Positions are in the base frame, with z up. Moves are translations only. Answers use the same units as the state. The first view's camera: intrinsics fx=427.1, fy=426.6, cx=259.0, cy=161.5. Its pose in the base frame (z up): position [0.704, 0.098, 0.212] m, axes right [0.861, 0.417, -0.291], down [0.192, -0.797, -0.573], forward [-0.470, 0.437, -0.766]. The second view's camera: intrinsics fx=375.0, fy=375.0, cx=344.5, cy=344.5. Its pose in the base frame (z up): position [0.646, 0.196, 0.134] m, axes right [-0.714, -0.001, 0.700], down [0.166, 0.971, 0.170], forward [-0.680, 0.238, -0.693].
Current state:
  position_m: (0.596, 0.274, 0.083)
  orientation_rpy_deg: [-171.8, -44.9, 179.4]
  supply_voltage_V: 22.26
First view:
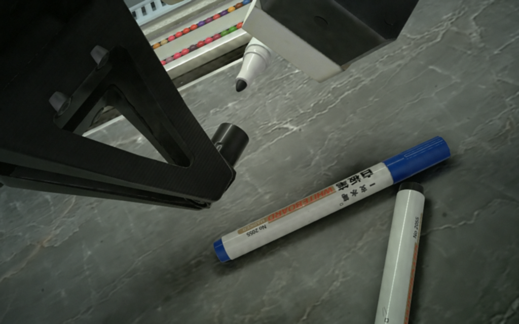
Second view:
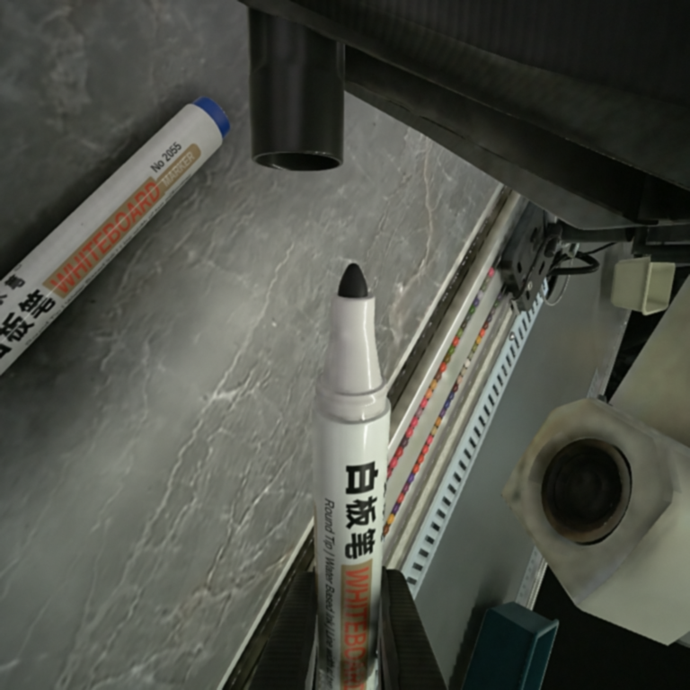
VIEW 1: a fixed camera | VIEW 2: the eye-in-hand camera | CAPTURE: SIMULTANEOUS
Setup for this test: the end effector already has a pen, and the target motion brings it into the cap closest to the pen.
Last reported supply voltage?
22.26 V
